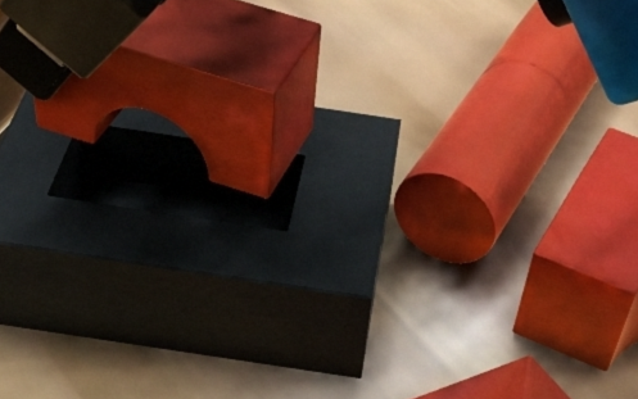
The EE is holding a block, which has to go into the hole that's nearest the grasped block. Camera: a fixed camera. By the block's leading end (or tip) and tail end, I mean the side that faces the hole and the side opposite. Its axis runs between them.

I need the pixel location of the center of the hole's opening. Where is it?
[180, 174]

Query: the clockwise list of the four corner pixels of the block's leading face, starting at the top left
[93, 62], [313, 129], [268, 200], [36, 127]

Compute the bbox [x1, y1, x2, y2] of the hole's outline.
[46, 121, 305, 231]

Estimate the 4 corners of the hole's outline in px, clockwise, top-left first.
[79, 121], [305, 155], [287, 231], [46, 195]

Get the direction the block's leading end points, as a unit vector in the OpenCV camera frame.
[-0.10, 0.64, 0.76]

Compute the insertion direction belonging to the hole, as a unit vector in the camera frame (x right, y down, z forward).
[-0.09, 0.63, 0.77]

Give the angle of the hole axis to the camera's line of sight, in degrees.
50°

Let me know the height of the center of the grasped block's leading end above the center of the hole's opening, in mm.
21 mm

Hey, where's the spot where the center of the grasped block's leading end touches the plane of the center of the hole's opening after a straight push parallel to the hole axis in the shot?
[179, 180]

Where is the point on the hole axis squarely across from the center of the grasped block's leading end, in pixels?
[178, 122]

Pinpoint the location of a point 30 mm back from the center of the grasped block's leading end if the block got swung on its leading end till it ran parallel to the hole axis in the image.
[173, 44]

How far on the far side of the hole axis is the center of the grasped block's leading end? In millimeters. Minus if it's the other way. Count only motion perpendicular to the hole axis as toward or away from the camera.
-3

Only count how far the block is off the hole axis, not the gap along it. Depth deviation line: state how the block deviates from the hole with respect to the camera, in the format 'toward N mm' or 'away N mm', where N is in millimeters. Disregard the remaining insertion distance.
toward 3 mm

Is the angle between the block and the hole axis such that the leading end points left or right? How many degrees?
Left, 1°

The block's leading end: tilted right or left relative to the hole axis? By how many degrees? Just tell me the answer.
Left, 1°

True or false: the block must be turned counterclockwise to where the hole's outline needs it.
True
